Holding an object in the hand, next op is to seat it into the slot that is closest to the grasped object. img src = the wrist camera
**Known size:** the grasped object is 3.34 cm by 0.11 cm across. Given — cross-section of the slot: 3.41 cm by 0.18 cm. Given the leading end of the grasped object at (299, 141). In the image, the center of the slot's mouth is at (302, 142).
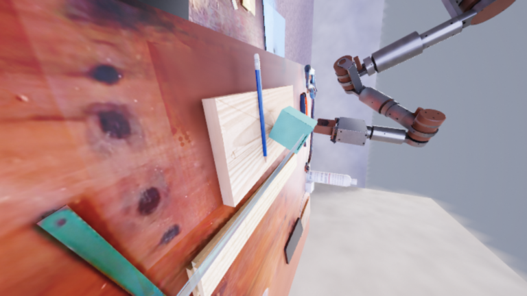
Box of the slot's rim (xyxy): [296, 134, 307, 150]
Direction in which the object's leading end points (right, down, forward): [0.41, -0.34, 0.84]
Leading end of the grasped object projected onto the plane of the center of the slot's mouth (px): (299, 141)

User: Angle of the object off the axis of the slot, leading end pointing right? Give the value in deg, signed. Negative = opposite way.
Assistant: 0
